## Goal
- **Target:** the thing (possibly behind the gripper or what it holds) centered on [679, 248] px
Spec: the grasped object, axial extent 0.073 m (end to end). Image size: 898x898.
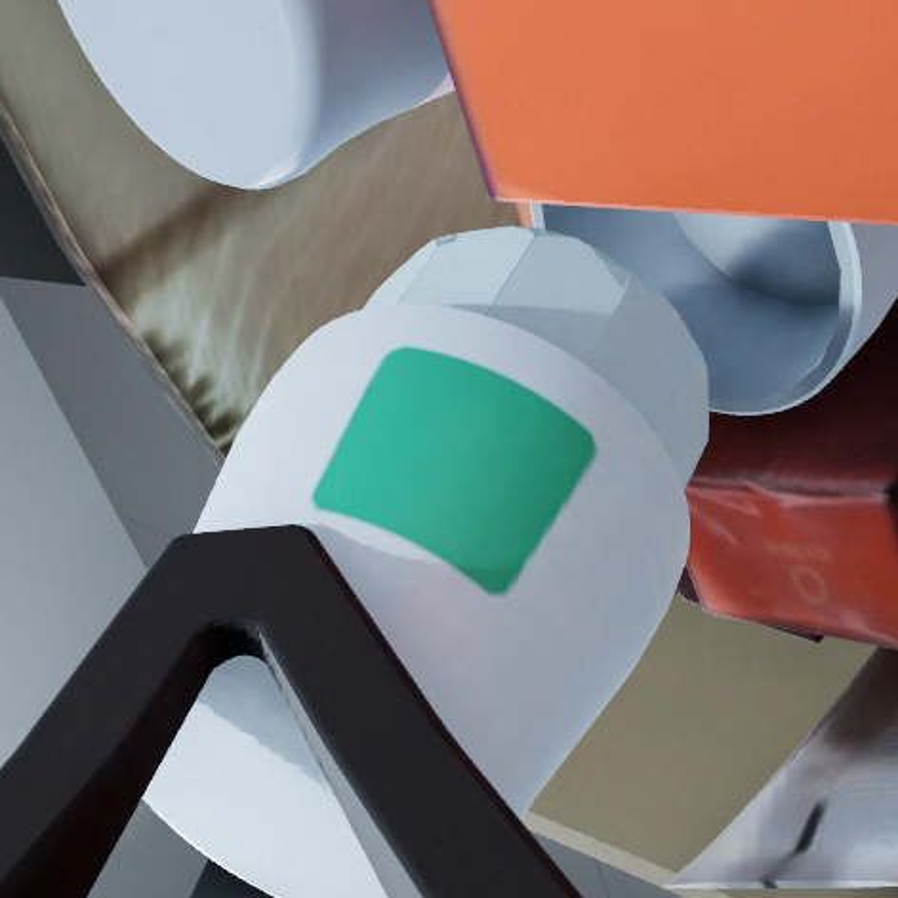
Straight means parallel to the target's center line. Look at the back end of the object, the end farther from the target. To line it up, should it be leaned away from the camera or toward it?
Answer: Away
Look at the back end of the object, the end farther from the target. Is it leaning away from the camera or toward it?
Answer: Toward it
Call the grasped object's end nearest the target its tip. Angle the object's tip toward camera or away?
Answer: toward
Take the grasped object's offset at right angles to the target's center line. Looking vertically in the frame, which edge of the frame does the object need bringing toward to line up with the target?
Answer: The top edge
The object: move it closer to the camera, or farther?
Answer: Closer
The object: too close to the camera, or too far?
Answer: Too far
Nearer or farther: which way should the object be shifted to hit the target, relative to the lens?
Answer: Nearer
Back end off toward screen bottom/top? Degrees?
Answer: Toward screen bottom, 14°
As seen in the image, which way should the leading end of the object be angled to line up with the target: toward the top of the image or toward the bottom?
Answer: bottom
